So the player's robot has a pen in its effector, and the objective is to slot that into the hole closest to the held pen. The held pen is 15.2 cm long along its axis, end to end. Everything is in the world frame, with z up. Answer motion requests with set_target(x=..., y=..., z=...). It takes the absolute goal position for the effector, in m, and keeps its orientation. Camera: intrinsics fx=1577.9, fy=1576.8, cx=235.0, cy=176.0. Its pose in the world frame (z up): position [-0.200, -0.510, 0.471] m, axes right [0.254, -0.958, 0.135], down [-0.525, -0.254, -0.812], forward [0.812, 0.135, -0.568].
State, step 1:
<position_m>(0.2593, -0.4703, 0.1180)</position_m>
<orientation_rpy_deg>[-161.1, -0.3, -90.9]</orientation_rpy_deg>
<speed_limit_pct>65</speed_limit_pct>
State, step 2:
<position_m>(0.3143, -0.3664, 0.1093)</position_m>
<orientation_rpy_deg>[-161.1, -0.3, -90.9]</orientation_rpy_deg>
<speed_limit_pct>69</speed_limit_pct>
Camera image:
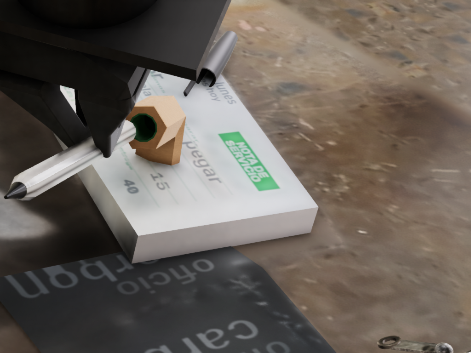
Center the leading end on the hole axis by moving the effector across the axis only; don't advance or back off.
set_target(x=0.3150, y=-0.3721, z=0.1112)
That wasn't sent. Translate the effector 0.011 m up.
set_target(x=0.3143, y=-0.3664, z=0.1203)
